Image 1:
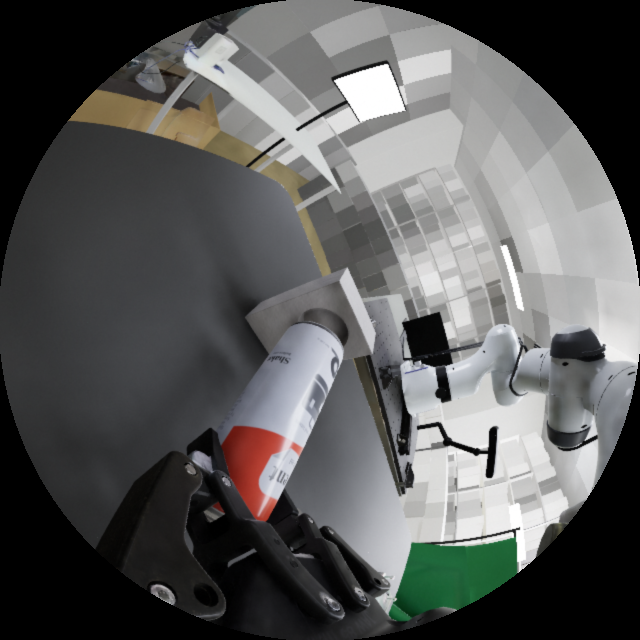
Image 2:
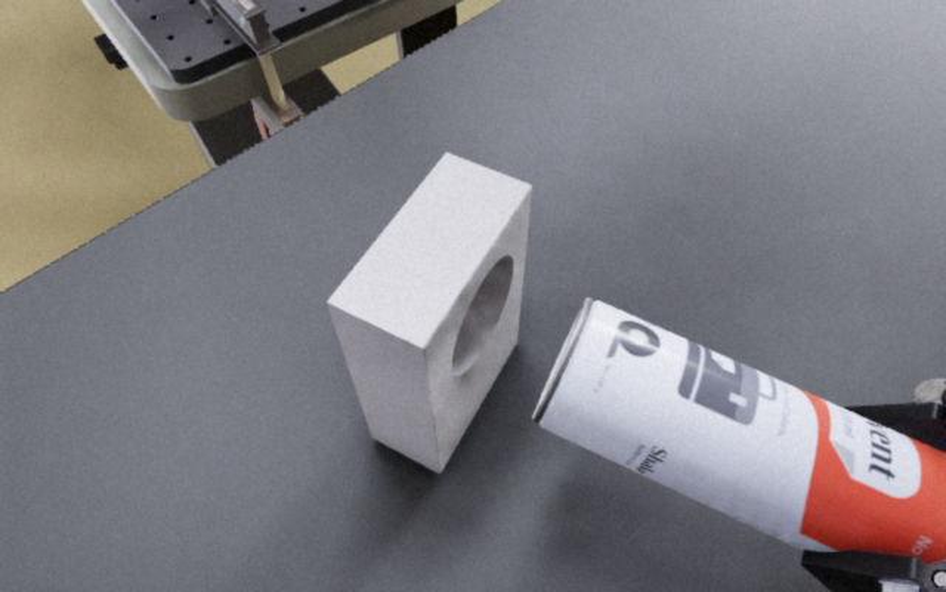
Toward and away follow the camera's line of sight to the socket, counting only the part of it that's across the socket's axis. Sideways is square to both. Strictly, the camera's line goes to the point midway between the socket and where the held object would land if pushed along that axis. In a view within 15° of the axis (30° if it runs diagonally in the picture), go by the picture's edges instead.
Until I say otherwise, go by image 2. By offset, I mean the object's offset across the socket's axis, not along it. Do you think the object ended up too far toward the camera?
Yes
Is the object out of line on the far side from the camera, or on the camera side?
On the camera side, 12 mm.
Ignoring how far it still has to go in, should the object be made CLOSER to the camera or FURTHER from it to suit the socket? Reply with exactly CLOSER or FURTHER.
FURTHER
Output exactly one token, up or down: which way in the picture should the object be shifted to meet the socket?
up
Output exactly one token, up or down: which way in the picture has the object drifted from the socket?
down
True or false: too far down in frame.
True
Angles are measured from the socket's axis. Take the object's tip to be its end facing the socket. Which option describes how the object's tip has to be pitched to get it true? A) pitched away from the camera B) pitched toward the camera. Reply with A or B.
A
